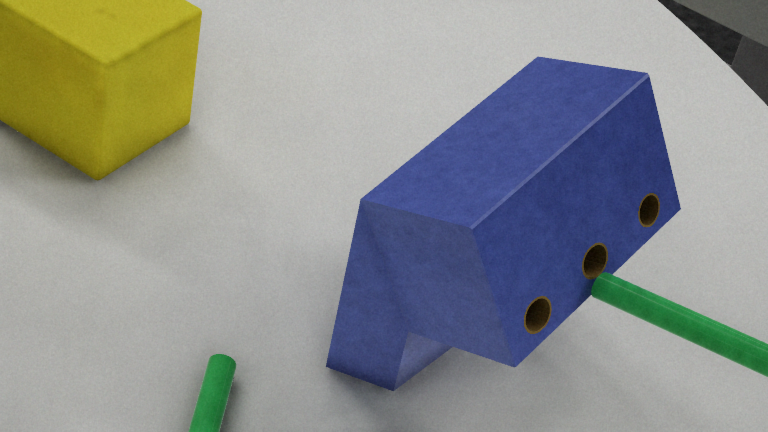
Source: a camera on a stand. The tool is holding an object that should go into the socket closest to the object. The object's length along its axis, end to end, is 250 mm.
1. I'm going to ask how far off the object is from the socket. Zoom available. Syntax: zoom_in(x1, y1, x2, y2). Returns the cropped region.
zoom_in(540, 210, 680, 350)
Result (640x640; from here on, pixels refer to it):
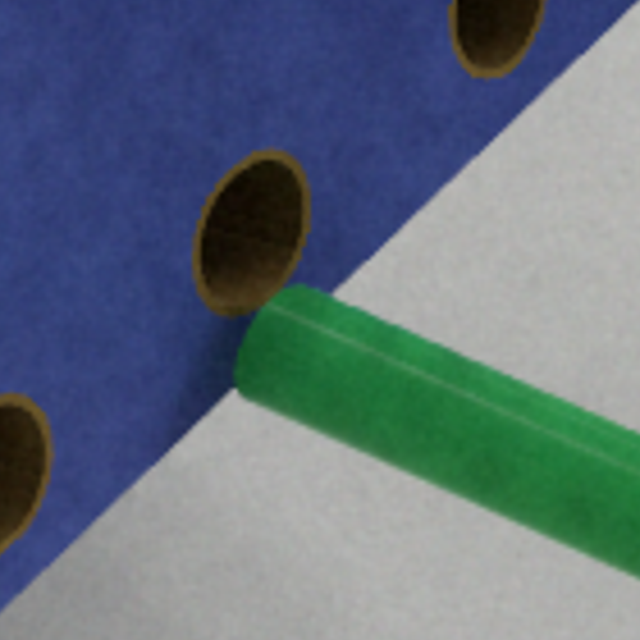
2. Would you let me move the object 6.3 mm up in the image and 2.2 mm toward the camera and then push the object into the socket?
Not yet. Tilt the object's rear end 8° up in the image and 6° toward the camera, pivoting on its leading end. Then make that move, and slide it straight in.
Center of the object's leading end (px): [277, 343]
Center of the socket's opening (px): [252, 233]
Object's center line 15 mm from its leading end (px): [470, 433]
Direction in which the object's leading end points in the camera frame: [-0.71, -0.34, 0.61]
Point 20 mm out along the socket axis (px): [507, 300]
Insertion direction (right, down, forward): [-0.69, -0.18, 0.70]
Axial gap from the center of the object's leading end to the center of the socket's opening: 2.5 mm
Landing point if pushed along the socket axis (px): [246, 335]
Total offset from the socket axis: 6.7 mm
